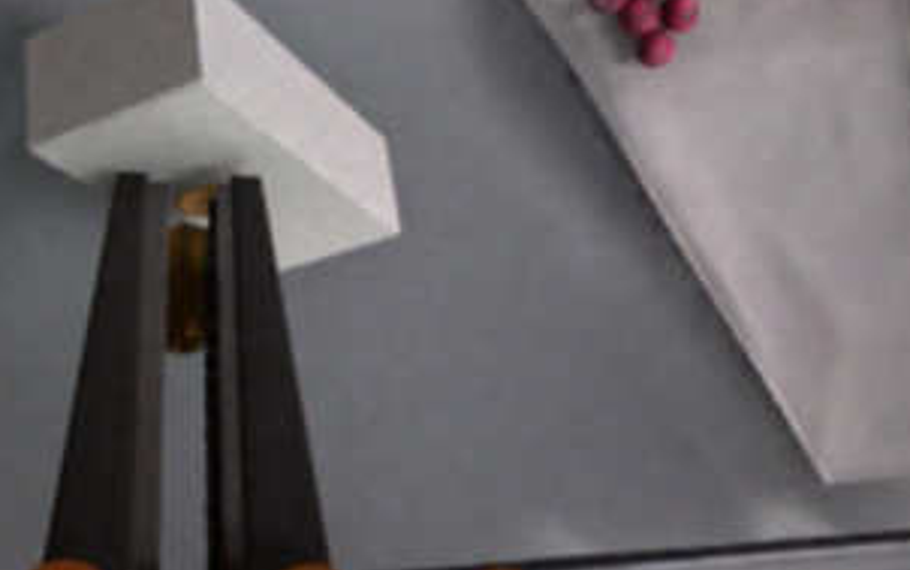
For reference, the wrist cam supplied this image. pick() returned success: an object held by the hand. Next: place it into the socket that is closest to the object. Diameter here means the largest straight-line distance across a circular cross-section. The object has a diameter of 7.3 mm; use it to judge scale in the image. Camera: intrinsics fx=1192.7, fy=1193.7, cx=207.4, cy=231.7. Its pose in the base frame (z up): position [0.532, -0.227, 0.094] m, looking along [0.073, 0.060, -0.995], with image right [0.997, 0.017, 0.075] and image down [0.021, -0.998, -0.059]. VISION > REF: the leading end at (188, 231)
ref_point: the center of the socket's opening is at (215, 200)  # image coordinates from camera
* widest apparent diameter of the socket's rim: 72 px
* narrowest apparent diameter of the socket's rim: 31 px
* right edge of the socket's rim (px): (251, 197)
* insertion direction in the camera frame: [-0.08, -0.91, 0.41]
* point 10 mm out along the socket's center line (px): (221, 259)
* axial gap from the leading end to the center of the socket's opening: 3.5 mm
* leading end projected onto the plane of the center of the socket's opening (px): (186, 211)
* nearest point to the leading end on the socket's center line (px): (217, 221)
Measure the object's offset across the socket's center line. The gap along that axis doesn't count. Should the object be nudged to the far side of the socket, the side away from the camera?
No
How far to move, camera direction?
2.8 mm toward the camera.
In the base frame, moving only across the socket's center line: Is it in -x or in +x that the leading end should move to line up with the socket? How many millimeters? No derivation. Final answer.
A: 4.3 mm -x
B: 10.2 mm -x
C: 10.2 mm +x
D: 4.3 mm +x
D
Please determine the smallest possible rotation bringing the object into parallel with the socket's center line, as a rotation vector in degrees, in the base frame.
[1, 3, 7]
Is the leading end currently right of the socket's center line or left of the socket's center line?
left
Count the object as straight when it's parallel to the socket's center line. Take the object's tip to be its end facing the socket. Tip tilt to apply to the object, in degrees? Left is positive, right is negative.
+8°
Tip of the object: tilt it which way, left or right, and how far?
8° to the left
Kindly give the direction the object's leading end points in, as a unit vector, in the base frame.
[0.06, 0.92, -0.38]
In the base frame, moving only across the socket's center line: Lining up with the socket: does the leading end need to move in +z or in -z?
+z
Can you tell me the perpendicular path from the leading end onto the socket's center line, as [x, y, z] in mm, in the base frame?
[4.3, 1.5, 3.0]
